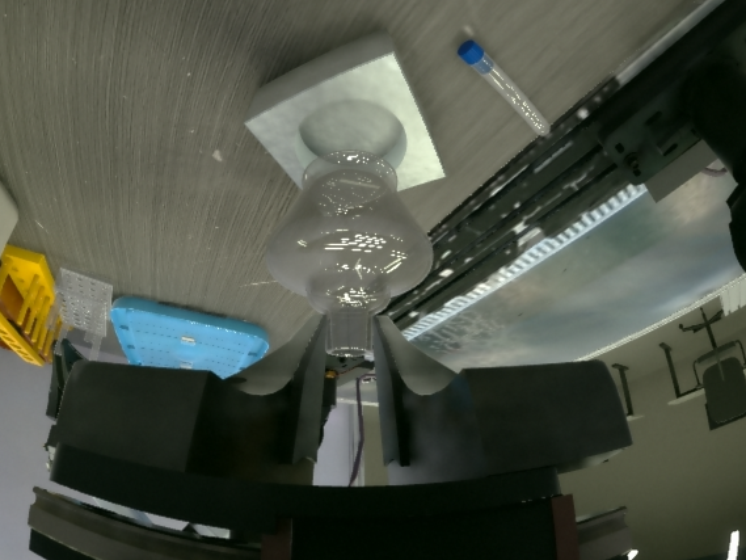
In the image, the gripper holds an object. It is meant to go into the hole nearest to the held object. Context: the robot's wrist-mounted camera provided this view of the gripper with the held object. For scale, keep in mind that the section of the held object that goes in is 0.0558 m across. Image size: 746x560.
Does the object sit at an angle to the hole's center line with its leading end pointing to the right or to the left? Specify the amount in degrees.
0.8° right
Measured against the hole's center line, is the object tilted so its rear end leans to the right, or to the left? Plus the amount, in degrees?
0.8° left
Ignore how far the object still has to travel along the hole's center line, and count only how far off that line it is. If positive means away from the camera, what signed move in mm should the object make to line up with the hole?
-8 mm
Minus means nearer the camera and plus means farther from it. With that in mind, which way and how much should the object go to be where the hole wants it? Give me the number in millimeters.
-8 mm
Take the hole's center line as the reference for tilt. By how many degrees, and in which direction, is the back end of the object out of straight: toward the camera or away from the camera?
10.1°, away from the camera
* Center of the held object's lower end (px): (349, 180)
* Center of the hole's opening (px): (350, 146)
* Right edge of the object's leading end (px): (397, 181)
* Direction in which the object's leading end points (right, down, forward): [0.00, -0.95, 0.32]
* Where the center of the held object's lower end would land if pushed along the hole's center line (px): (349, 158)
